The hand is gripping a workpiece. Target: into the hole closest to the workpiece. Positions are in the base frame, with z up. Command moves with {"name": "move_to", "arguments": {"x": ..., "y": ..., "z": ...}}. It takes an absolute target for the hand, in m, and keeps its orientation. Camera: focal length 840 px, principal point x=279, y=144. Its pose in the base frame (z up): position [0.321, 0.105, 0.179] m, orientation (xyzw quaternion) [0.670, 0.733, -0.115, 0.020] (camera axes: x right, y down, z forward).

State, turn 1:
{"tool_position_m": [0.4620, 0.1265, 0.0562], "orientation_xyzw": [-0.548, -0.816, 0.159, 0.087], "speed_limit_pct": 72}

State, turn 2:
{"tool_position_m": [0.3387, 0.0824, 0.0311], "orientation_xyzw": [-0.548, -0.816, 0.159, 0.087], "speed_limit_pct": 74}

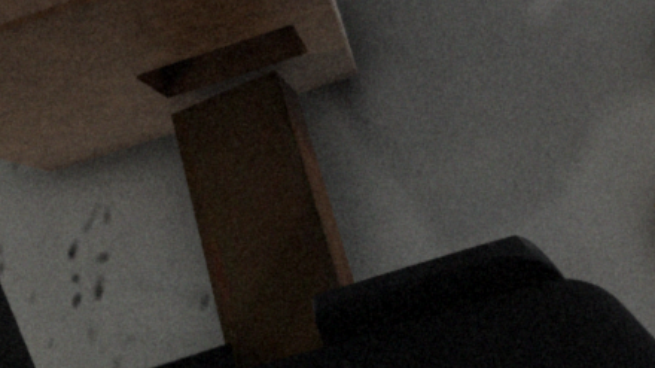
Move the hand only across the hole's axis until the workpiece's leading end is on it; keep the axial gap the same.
{"name": "move_to", "arguments": {"x": 0.3377, "y": 0.0849, "z": 0.0449}}
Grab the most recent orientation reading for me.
[-0.548, -0.816, 0.159, 0.087]
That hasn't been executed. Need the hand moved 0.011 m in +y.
{"name": "move_to", "arguments": {"x": 0.3387, "y": 0.0934, "z": 0.0311}}
